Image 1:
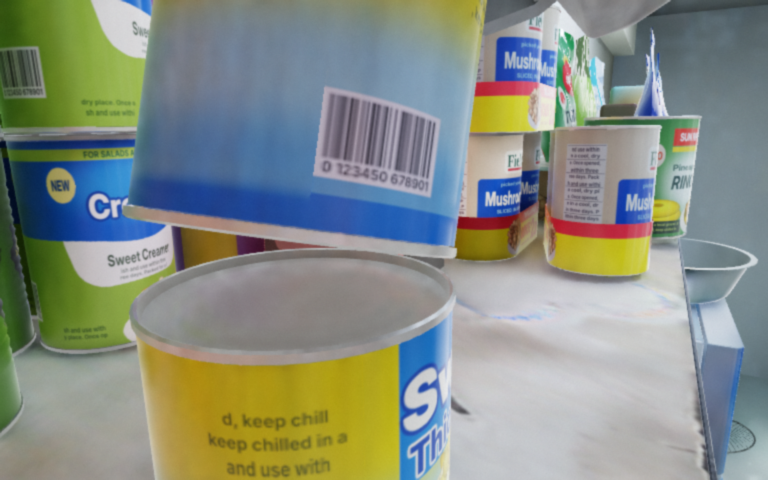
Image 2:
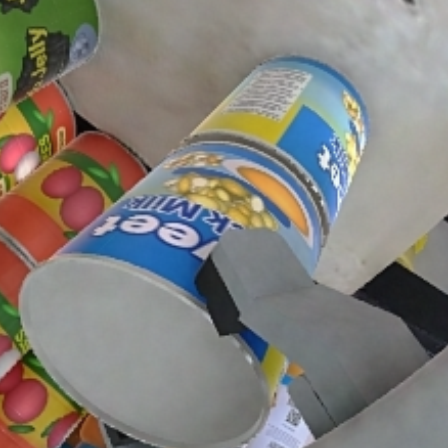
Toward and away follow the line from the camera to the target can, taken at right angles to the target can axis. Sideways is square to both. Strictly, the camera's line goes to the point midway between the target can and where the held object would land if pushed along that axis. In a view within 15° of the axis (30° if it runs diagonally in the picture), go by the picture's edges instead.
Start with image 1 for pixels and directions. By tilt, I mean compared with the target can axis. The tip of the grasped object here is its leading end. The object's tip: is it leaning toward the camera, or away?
toward
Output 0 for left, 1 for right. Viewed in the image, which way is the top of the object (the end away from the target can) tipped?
1
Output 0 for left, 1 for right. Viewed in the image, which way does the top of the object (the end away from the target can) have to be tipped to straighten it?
0
